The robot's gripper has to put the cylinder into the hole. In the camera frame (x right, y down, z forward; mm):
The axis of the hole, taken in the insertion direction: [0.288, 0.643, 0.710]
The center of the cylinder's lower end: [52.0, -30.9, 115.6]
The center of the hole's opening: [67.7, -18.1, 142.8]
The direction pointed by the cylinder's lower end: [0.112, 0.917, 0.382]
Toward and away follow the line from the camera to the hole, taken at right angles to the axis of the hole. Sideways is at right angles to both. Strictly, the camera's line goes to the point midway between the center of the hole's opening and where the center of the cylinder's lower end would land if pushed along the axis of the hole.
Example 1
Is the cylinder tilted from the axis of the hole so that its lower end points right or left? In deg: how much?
left, 0.7°
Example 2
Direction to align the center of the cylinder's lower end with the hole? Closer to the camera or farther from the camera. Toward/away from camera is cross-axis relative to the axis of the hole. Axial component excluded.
farther
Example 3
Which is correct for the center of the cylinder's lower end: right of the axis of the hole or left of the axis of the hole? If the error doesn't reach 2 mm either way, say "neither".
left
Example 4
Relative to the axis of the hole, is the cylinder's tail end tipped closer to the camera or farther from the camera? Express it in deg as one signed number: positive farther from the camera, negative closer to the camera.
26.7
